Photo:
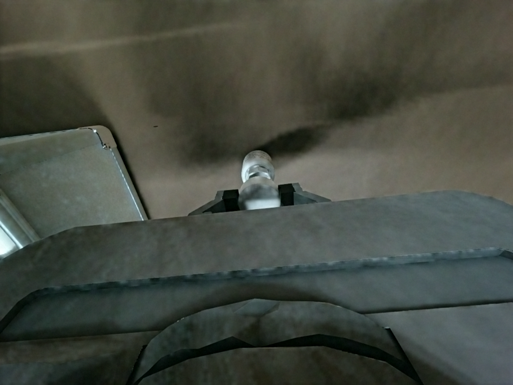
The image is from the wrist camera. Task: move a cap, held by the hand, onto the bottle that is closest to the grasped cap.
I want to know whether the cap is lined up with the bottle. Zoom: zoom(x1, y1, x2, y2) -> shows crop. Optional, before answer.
zoom(220, 120, 320, 220)
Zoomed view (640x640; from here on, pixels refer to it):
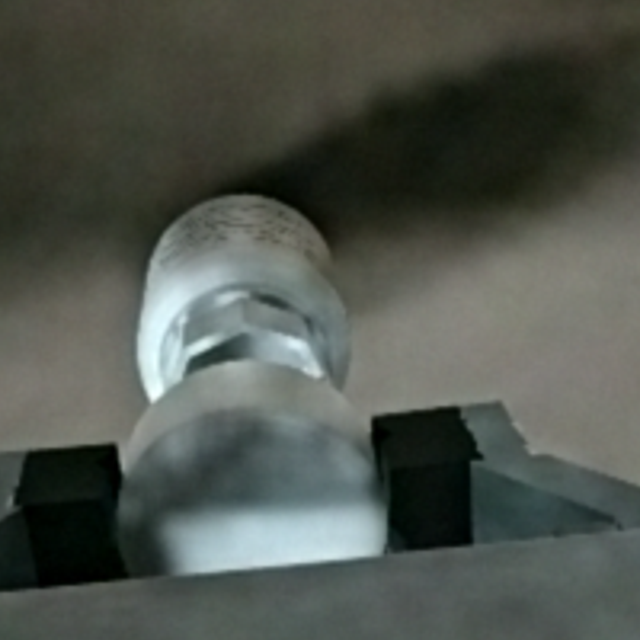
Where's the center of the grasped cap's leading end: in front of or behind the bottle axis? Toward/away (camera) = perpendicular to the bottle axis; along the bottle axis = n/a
in front
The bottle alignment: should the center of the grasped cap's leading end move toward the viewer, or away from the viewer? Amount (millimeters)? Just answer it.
4 mm away
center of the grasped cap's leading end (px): (250, 475)
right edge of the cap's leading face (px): (376, 471)
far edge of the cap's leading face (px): (254, 583)
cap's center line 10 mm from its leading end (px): (251, 516)
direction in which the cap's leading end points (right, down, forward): [0.00, -0.44, 0.90]
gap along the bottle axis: 30 mm
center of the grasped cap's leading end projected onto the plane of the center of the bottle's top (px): (246, 377)
